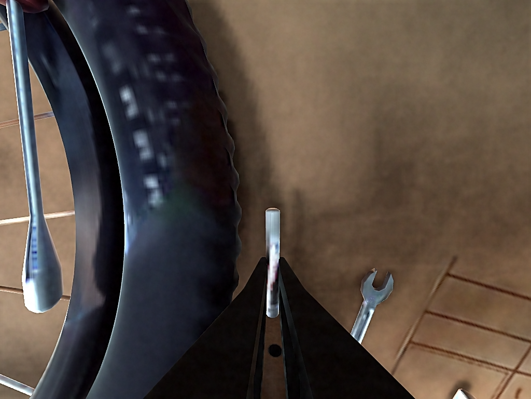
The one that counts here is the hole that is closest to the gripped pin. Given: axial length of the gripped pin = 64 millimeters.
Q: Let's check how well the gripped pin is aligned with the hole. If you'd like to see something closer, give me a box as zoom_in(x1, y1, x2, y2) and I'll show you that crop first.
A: zoom_in(220, 250, 350, 380)
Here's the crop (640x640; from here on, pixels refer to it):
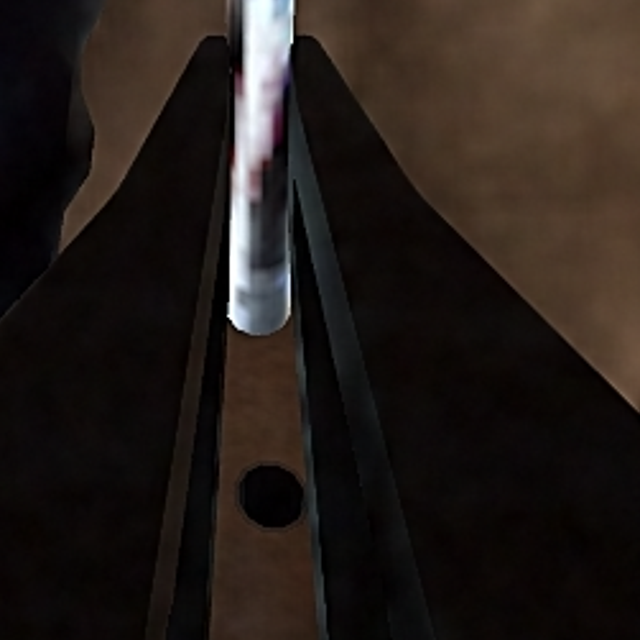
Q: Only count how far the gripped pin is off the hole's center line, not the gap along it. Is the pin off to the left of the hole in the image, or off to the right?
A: It's off to the left.
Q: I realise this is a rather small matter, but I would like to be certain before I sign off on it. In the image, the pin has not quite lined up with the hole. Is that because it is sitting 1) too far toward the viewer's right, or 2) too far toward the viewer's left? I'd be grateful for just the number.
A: 2
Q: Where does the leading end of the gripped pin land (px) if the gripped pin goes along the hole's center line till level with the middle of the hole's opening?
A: [245, 478]
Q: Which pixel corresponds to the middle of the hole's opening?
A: [271, 495]
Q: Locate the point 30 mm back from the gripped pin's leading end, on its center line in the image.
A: [259, 92]
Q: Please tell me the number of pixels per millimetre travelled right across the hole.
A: 8.3
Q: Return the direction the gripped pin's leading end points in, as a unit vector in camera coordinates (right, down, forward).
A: [0.01, 0.97, 0.24]
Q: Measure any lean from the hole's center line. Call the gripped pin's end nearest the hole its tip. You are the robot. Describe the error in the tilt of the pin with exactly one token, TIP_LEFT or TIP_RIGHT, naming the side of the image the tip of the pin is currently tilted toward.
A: TIP_RIGHT
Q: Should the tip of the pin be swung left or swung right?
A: It should be swung left.
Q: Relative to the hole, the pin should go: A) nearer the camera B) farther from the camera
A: A
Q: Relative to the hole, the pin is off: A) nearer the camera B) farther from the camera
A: B
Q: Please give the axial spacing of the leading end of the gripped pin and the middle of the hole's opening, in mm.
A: 22.7 mm
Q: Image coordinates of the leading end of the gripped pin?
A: [258, 316]
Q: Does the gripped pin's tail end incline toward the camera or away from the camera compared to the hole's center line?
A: toward
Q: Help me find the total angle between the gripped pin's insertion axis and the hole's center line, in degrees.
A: 6 deg
